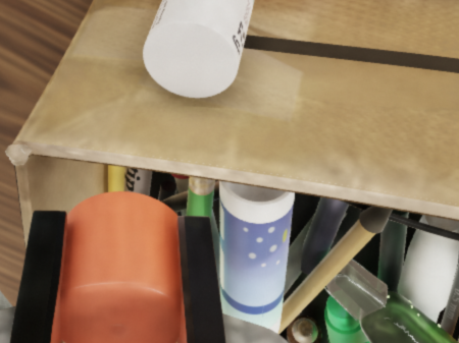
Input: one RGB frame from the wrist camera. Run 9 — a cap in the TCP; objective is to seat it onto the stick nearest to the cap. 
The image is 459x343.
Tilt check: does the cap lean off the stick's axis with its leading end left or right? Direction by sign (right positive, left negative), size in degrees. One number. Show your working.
Leading end at [123, 237]
20 mm back along its center line: [119, 311]
If it were straight, that would be at [98, 314]
The difference has a component of 19.2 px right
At about 5.01 px/mm, that's 19.2 / 5.01 = 3.8 mm
Its tail end leans asin(3.8 / 20) = 11° that way, so its leading end points left
Final answer: -11
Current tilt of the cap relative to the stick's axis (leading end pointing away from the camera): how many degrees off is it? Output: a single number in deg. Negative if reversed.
8
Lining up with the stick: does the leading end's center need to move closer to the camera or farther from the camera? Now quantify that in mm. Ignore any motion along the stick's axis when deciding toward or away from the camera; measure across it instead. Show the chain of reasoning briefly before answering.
Leading end at [123, 237], stick at [189, 61]
Gap along the axis ≈ 57.7 mm
Pushed straight on, it lands at [177, 77]
Its miss has a component of 18.8 px farther from the camera
Scale that way ≈ 2.77 px/mm
Offset = 18.8 / 2.77 = 6.8 mm
Final answer: closer, 6.8 mm
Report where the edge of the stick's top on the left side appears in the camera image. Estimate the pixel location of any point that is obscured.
[143, 46]
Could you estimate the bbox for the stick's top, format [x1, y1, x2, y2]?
[142, 21, 237, 98]
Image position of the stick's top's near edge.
[201, 24]
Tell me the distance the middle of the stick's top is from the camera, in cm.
21.0 cm
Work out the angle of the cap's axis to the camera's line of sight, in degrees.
46 degrees
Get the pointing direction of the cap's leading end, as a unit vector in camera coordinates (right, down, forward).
[0.08, -0.53, 0.85]
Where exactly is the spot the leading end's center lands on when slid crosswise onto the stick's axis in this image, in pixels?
[137, 222]
